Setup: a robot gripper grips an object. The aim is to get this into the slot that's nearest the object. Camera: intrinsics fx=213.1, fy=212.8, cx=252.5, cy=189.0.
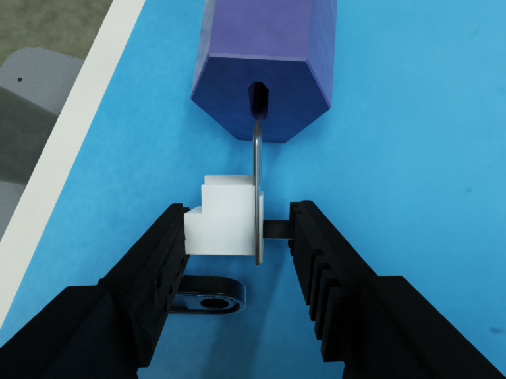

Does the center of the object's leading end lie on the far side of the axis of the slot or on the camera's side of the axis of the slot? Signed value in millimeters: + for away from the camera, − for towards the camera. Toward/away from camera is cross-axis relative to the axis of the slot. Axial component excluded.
+2
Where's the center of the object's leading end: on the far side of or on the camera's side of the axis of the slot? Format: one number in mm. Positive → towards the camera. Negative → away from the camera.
-2
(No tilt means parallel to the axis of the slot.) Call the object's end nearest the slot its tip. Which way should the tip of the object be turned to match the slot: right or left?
Right
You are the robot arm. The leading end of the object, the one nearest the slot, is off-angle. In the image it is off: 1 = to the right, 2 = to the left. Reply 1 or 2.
2
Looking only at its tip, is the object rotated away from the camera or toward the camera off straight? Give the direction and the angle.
Toward the camera, 13°
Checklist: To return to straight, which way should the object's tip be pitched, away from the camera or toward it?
The tip should be pitched 13° away from the camera.
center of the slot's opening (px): [259, 104]
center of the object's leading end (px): [257, 120]
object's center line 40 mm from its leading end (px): [258, 253]
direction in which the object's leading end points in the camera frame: [0.00, -1.00, -0.09]
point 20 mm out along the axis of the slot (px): [251, 172]
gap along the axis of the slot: 4 mm
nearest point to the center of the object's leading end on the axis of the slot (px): [257, 116]
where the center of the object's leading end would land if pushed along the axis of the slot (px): [259, 108]
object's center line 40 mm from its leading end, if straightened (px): [243, 261]
